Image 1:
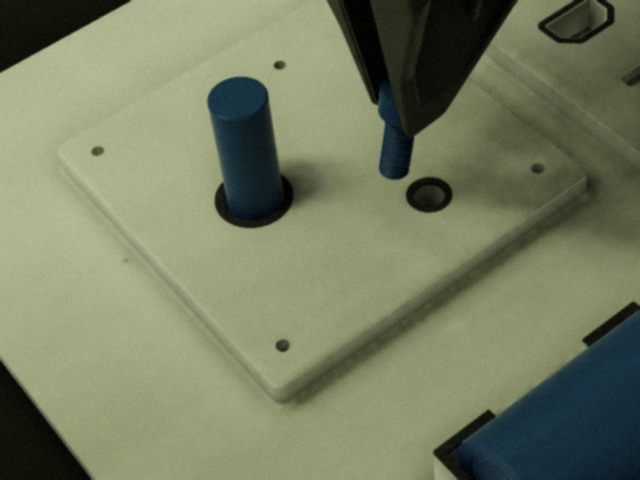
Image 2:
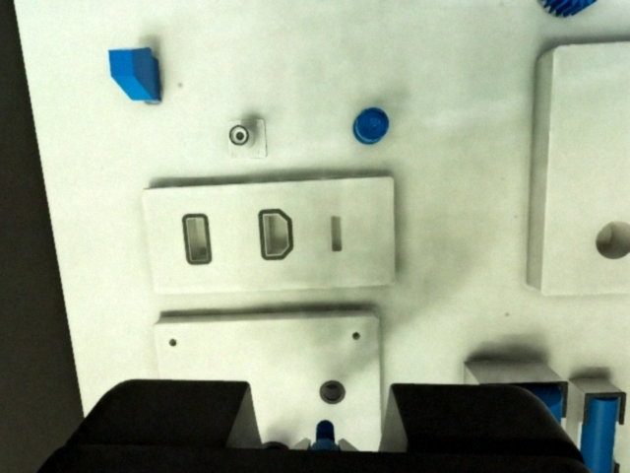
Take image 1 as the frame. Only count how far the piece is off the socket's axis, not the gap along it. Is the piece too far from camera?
No

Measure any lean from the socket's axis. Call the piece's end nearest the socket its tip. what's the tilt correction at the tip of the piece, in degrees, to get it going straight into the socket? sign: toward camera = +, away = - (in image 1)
-7°

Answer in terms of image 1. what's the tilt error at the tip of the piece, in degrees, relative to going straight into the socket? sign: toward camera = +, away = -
+7°

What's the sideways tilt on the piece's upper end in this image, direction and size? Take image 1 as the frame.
Right, 8°

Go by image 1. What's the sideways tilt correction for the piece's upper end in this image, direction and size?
Left, 8°

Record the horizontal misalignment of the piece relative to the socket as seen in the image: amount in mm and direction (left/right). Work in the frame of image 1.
9.4 mm left
